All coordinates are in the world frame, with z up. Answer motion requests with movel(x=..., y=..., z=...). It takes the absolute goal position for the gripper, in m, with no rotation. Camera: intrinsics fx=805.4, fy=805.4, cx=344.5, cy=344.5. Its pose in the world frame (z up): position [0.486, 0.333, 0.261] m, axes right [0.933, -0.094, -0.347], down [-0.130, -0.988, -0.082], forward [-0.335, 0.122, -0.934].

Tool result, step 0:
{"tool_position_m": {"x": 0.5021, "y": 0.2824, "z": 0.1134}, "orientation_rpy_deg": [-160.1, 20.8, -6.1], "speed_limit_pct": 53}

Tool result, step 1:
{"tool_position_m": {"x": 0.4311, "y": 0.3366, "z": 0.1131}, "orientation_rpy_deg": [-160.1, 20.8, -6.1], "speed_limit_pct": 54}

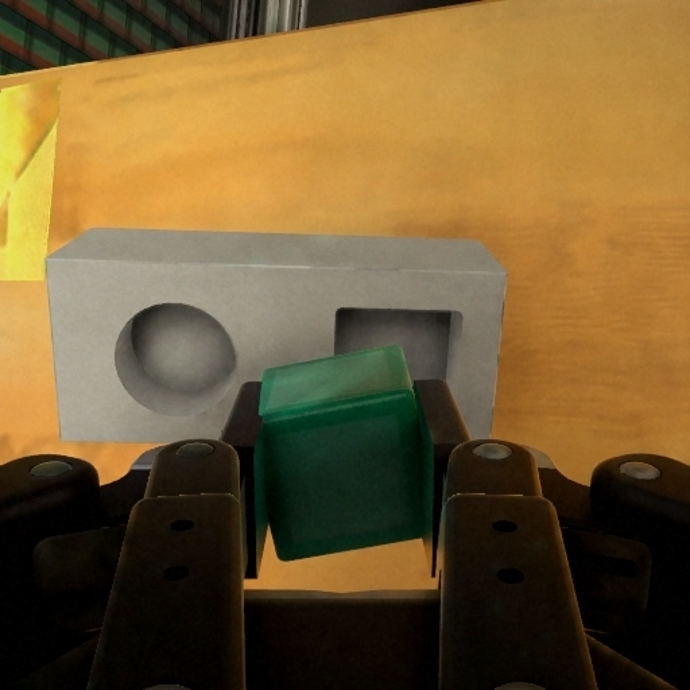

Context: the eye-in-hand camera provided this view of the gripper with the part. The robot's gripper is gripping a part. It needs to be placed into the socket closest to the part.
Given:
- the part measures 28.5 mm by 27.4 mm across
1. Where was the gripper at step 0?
{"x": 0.5021, "y": 0.2824, "z": 0.1134}
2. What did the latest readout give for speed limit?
54%
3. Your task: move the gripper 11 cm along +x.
movel(x=0.5411, y=0.3366, z=0.1131)
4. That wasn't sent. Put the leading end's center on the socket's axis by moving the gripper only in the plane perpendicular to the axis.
movel(x=0.4433, y=0.3354, z=0.1083)
